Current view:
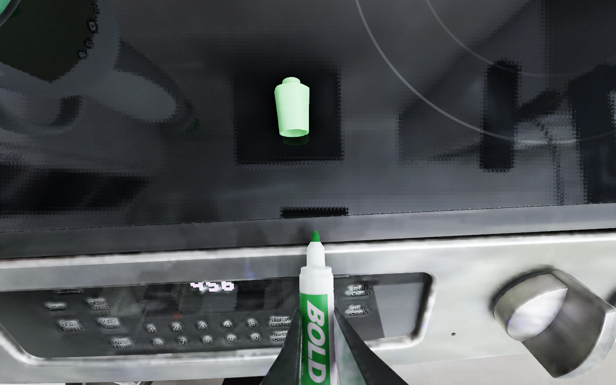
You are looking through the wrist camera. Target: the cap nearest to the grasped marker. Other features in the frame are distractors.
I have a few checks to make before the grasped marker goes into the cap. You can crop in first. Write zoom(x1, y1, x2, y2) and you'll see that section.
zoom(200, 110, 400, 310)
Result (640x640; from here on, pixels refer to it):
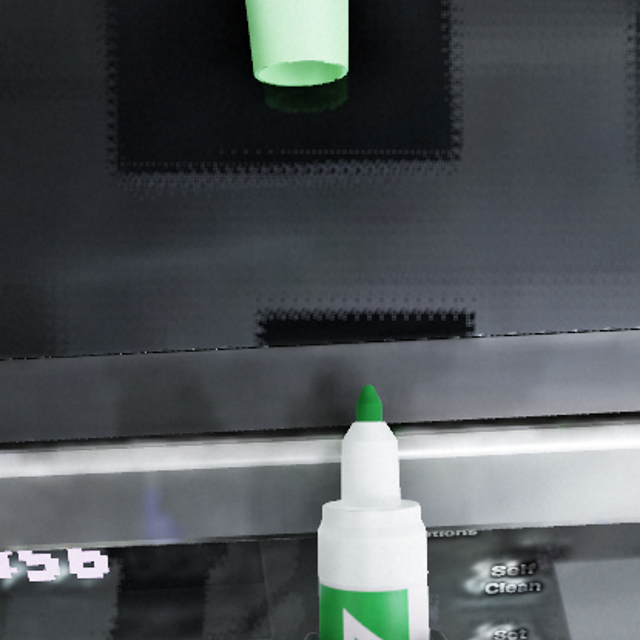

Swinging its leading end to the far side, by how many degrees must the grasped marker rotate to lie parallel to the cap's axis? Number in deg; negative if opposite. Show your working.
Leading end at [368, 385]
30 mm back along its center line: [372, 575]
If it were straight, that would be at [378, 565]
The difference has a component of 13.5 px to the near side
At about 2.48 px/mm, that's 13.5 / 2.48 = 5.4 mm
Its back end leans asin(5.4 / 30) = 10° that way, so its leading end points to the far side
Answer: -10
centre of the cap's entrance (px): [301, 73]
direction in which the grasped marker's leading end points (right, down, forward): [-0.02, -0.98, 0.20]
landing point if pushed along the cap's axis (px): [349, 73]
